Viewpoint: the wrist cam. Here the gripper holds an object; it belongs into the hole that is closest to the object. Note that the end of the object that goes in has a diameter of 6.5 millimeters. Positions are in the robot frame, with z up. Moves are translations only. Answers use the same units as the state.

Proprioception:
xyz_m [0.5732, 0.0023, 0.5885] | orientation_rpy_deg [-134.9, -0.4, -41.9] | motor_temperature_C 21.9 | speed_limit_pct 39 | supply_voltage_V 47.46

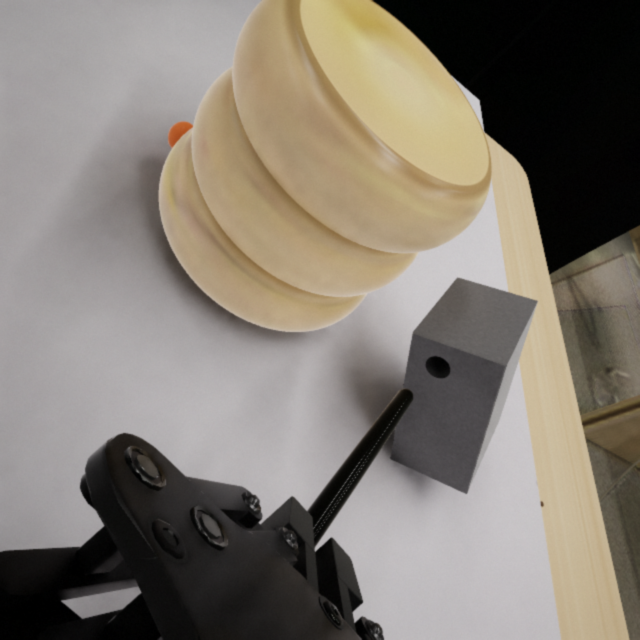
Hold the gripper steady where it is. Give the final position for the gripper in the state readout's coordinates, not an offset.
[0.5732, 0.0023, 0.5885]
